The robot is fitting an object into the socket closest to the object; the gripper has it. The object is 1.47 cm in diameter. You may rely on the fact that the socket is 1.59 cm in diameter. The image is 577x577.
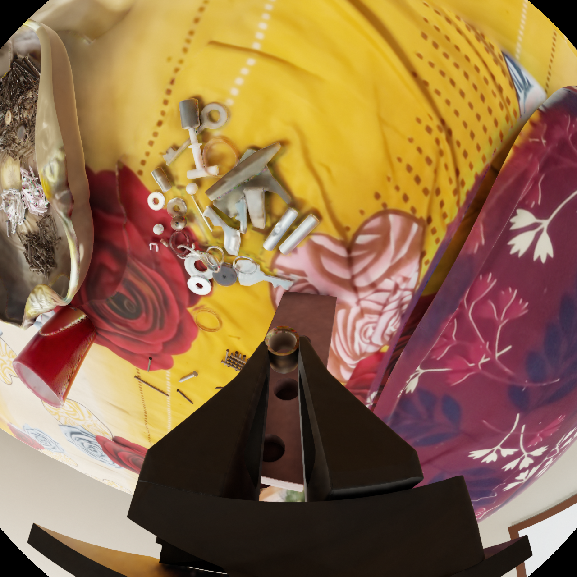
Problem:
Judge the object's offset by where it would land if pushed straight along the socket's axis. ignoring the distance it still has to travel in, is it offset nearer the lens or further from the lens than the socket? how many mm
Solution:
nearer the lens, 2.6 mm

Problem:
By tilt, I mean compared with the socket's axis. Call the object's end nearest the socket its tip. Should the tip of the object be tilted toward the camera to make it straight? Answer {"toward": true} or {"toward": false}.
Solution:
{"toward": true}
